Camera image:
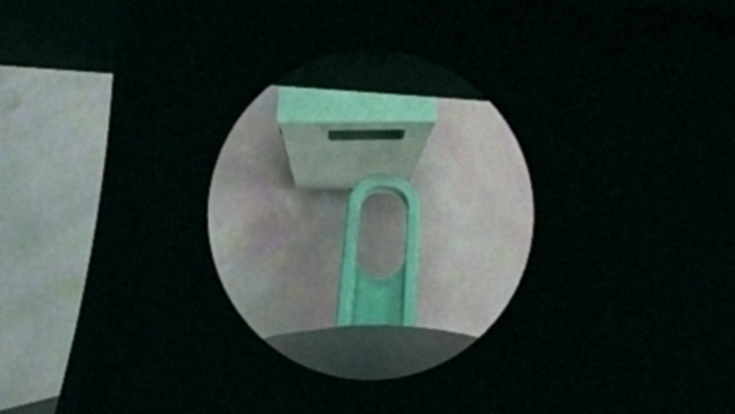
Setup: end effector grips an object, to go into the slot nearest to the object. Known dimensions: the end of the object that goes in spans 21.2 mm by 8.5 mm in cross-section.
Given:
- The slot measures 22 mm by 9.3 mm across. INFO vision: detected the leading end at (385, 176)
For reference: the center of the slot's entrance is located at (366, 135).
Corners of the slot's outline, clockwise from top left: (327, 130), (406, 129), (402, 139), (328, 140)
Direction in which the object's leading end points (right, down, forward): [0.06, -0.93, 0.35]
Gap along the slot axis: 10.1 mm
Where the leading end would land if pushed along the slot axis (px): (384, 144)
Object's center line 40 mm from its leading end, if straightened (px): (390, 319)
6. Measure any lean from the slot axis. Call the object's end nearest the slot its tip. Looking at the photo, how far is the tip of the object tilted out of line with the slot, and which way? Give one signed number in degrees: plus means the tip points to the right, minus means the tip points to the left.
6°
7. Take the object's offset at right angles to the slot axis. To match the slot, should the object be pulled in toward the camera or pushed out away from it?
Pulled in
